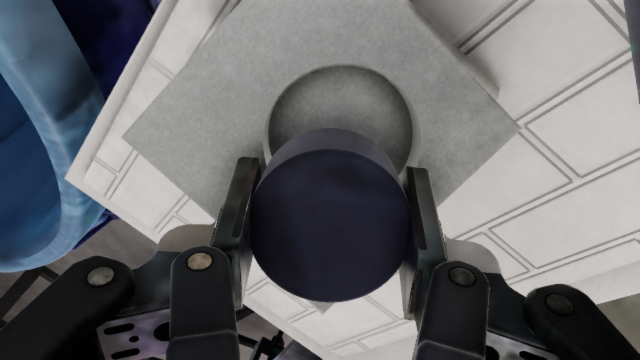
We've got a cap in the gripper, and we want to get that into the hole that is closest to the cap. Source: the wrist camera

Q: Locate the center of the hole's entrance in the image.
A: (342, 144)
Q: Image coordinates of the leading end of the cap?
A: (330, 195)
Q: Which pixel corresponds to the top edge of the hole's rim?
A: (343, 63)
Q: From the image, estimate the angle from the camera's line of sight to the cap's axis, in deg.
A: 19.3
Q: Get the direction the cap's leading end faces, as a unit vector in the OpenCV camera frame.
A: [0.03, -0.30, 0.95]
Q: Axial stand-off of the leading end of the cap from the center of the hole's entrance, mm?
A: Can't tell exactly from nearly end-on: about 0 to 11 mm. A look from the side would settle it.
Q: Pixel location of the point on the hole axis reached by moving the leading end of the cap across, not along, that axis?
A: (342, 145)
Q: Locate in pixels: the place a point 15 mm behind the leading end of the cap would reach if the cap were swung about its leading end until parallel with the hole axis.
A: (331, 210)
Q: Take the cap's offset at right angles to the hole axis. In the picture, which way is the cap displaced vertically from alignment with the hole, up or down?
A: Down
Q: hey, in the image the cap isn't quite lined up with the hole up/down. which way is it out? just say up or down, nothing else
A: down
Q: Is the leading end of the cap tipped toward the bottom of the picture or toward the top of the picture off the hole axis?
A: Up
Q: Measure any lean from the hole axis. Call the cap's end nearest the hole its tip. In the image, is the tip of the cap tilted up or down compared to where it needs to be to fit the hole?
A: up
